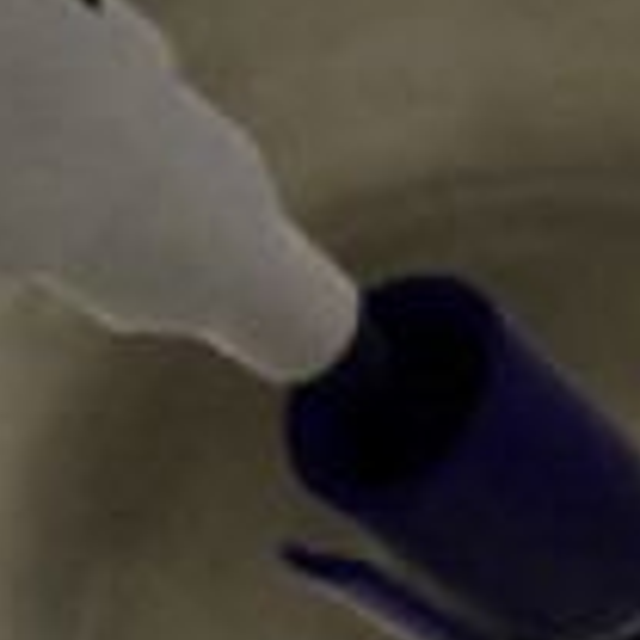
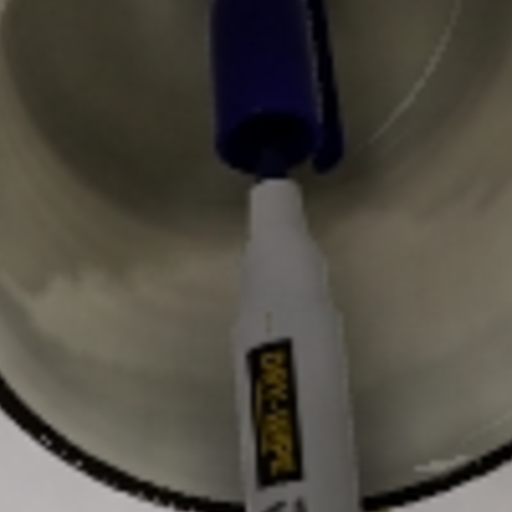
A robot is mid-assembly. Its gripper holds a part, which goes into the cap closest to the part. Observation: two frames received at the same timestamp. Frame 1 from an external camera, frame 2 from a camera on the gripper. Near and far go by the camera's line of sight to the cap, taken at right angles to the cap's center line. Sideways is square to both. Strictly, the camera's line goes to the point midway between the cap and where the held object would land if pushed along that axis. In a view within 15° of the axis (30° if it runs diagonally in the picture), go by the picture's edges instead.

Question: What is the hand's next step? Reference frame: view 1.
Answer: It's lined up and straight, so slide it straight in.
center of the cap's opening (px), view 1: (390, 387)
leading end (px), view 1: (382, 381)
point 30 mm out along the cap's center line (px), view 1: (70, 125)
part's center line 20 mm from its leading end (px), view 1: (167, 222)
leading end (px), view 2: (270, 147)
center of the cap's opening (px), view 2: (269, 142)
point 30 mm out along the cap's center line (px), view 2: (286, 326)
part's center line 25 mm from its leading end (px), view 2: (284, 303)
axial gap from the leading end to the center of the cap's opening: 0.1 cm
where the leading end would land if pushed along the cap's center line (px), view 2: (269, 142)
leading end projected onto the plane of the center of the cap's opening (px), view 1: (390, 387)
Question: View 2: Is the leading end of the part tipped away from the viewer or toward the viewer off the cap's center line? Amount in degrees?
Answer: 2° toward
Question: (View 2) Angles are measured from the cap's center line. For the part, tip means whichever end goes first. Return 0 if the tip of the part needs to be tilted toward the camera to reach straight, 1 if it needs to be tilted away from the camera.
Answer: 1
